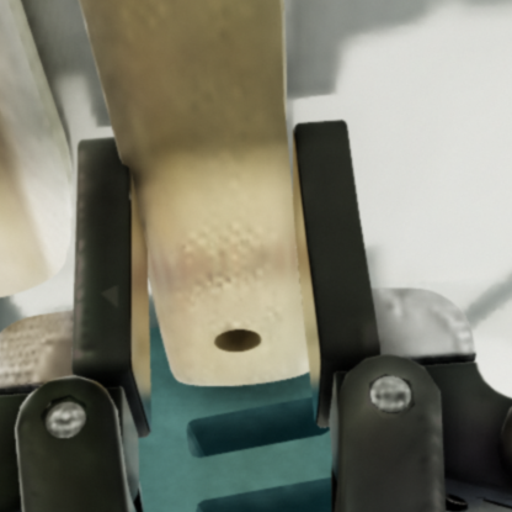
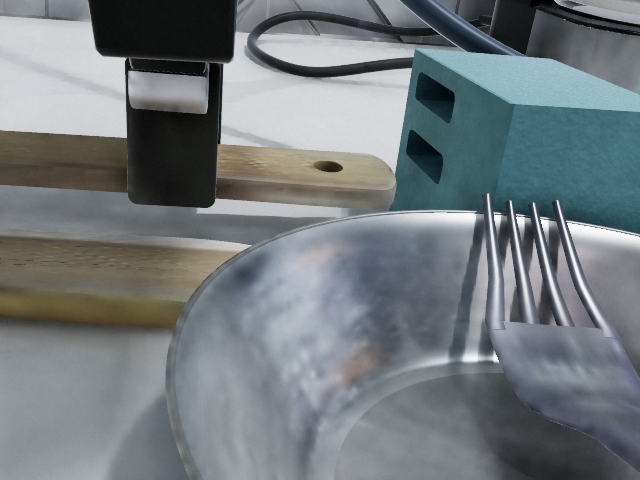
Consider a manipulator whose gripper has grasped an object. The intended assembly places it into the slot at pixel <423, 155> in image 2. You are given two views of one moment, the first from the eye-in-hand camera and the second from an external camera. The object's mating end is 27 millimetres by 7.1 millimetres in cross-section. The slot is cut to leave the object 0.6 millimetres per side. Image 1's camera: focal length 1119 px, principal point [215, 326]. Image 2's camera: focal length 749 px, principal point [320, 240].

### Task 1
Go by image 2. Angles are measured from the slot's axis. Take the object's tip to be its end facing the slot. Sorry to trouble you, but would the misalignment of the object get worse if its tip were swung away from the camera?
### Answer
No
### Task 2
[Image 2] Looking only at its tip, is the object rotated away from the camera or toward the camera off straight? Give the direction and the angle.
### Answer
Toward the camera, 5°
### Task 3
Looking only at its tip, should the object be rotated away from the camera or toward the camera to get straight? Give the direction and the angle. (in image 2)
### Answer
Away from the camera, 5°
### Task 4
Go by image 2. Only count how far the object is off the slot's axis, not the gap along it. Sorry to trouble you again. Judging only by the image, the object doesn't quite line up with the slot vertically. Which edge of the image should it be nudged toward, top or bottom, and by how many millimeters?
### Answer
Top, 7.7 mm
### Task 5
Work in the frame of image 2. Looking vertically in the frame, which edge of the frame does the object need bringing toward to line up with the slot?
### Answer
The top edge
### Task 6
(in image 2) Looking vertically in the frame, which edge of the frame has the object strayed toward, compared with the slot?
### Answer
The bottom edge
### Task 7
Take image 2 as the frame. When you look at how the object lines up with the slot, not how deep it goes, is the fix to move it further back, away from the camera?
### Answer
No
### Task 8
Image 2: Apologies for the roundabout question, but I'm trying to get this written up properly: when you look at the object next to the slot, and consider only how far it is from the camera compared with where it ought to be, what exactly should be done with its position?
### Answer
Move it closer to the camera
